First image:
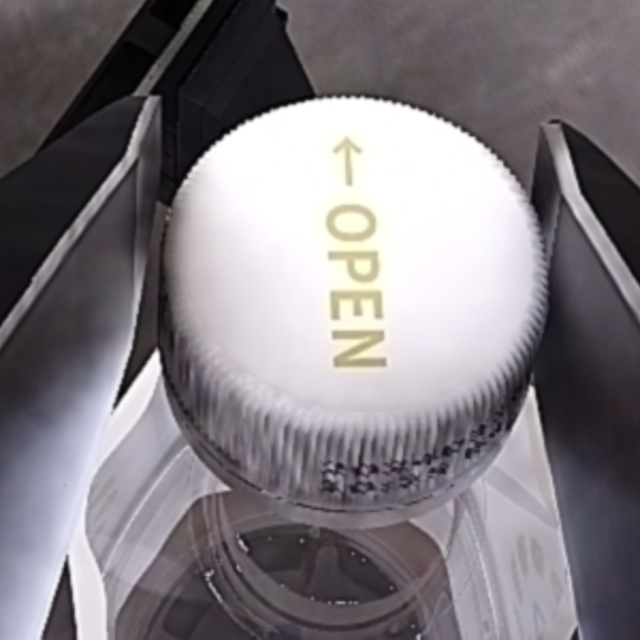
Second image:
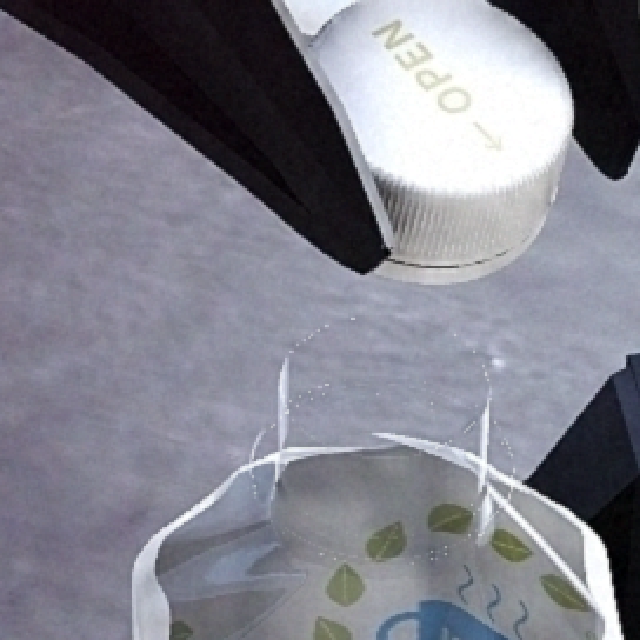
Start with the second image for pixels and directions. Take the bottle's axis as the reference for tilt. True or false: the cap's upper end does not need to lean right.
true
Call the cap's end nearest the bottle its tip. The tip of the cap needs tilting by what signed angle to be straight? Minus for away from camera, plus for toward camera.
+11°
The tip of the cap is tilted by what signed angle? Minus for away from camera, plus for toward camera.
-11°
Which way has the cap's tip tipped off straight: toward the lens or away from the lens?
Away from the lens, by 11°.
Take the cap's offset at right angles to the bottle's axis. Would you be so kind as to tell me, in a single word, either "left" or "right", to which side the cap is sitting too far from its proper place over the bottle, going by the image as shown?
right
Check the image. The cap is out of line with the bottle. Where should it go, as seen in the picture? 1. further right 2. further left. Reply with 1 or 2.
2
